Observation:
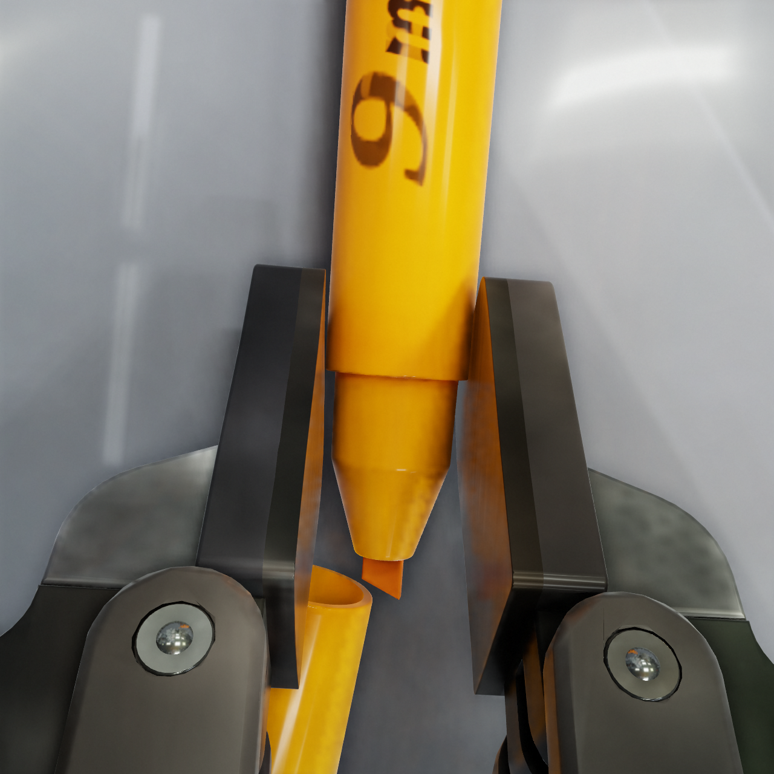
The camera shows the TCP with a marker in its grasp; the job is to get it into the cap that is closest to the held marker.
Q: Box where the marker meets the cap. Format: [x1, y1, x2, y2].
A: [120, 270, 600, 750]
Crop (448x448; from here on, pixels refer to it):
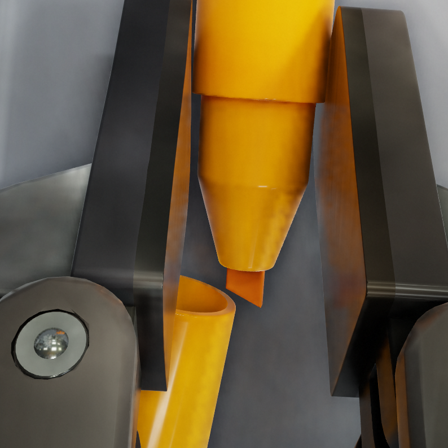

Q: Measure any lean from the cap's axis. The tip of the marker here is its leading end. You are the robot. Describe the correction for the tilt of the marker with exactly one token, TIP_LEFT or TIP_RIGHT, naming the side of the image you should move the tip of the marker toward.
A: TIP_LEFT

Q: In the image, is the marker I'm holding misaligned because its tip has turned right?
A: Yes

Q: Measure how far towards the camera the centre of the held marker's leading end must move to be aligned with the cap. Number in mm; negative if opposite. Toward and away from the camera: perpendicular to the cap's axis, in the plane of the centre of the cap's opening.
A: -2.5

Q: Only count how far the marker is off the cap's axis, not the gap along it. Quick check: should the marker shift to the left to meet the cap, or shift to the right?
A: It should shift to the left.

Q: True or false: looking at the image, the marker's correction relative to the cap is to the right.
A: False
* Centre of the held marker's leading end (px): [248, 304]
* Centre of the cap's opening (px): [176, 291]
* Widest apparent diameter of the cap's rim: 105 px
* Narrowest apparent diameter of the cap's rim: 32 px
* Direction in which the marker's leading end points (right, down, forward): [-0.07, 1.00, 0.05]
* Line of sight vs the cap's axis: 73 degrees
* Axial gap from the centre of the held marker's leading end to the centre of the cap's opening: 1.5 mm
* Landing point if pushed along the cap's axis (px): [245, 315]
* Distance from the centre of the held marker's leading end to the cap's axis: 9.6 mm
